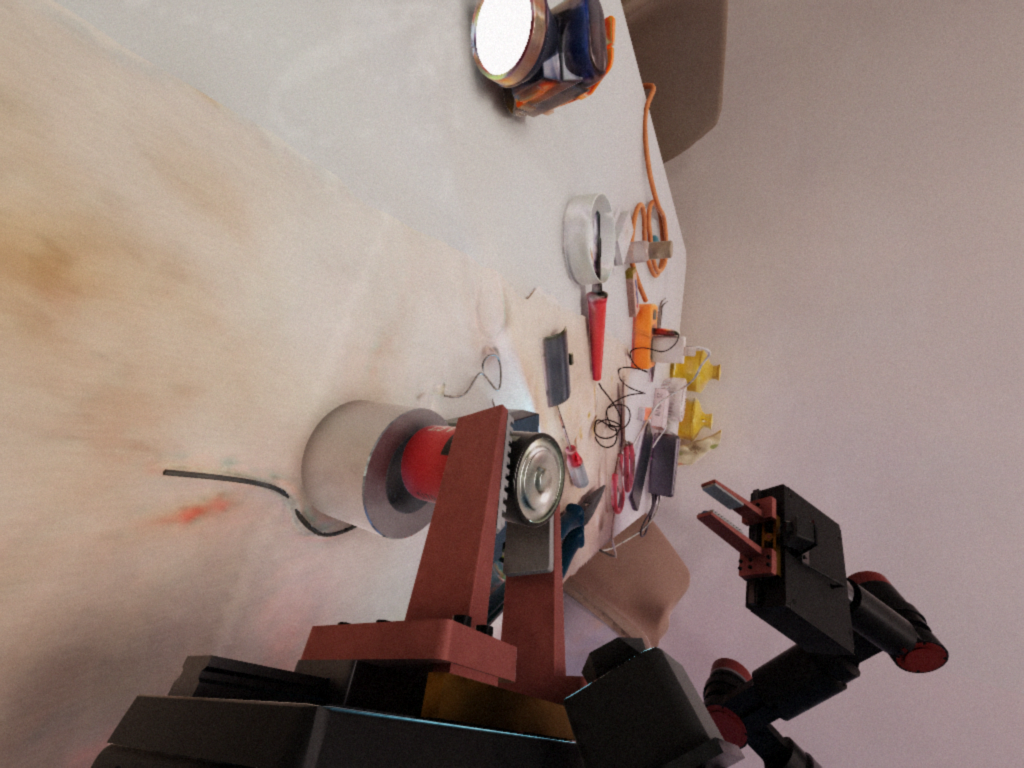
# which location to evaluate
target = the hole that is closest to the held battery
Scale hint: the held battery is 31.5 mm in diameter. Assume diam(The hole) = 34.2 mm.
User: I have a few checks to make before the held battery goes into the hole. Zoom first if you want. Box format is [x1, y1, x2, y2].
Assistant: [300, 290, 620, 610]
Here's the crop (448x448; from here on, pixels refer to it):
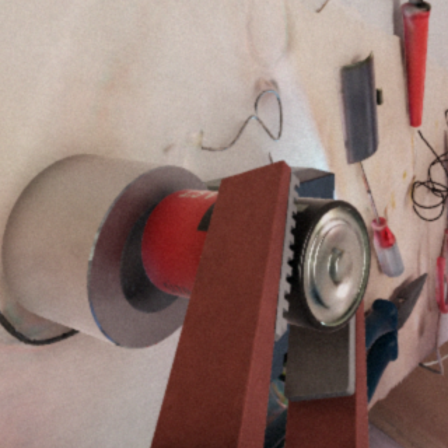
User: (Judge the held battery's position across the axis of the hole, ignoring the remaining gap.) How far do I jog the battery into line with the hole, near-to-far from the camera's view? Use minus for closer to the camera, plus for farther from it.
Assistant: -1.6 mm
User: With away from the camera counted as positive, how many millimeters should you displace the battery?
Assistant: -1.6 mm
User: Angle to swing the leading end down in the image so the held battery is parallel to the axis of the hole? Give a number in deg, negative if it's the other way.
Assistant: -2
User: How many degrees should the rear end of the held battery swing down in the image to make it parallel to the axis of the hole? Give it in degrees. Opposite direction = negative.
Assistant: 2
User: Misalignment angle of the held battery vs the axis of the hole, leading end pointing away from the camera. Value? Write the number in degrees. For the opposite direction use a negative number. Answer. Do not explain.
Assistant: 10
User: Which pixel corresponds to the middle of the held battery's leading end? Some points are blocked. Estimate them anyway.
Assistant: (183, 241)
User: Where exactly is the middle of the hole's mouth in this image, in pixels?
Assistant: (163, 255)
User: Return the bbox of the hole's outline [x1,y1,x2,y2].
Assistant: [119, 200, 199, 313]
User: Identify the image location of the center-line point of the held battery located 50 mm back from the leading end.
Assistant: (314, 261)
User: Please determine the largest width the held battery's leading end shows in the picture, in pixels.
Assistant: 106 px
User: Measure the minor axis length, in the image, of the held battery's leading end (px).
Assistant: 78 px
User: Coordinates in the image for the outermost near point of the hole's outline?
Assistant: (123, 247)
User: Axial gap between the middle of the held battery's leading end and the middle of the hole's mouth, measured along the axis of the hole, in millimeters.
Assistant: 4.7 mm
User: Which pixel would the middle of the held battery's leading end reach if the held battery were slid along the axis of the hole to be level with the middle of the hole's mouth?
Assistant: (171, 238)
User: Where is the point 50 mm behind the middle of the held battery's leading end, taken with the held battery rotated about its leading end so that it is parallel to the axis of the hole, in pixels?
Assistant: (328, 274)
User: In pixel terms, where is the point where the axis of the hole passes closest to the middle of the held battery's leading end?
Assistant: (174, 258)
